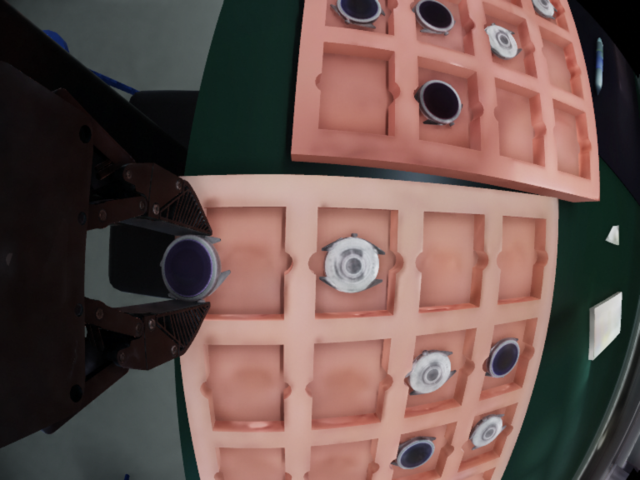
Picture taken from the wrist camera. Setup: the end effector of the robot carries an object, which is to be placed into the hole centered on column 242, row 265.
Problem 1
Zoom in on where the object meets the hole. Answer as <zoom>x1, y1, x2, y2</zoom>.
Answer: <zoom>90, 120, 430, 460</zoom>
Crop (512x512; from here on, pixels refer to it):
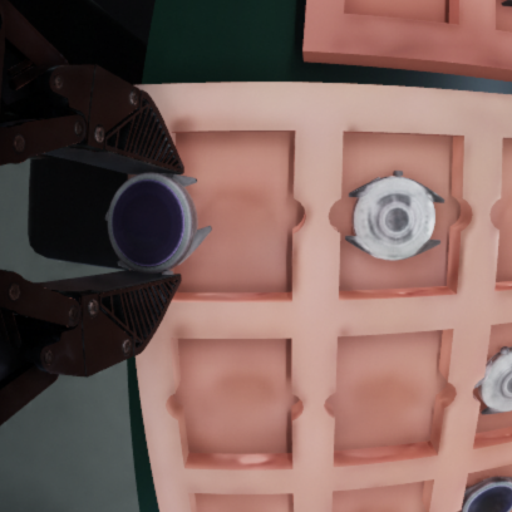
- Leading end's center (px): x=157, y=223
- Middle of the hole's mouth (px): x=229, y=218
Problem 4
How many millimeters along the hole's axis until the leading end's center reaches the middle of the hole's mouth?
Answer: Unclear from nearly end-on: roughly 0 to 22 mm. A side view would help.
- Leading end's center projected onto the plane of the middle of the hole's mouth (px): x=166, y=218
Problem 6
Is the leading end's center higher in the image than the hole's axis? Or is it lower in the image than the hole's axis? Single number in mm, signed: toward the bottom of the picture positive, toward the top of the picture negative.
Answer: -0.3
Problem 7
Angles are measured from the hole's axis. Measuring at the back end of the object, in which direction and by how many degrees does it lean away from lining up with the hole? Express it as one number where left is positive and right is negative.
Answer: +14.0°
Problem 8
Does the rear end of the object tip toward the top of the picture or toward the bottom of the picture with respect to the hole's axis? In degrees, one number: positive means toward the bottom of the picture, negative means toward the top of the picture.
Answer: -9.6
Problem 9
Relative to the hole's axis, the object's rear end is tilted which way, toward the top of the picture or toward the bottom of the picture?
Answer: Up
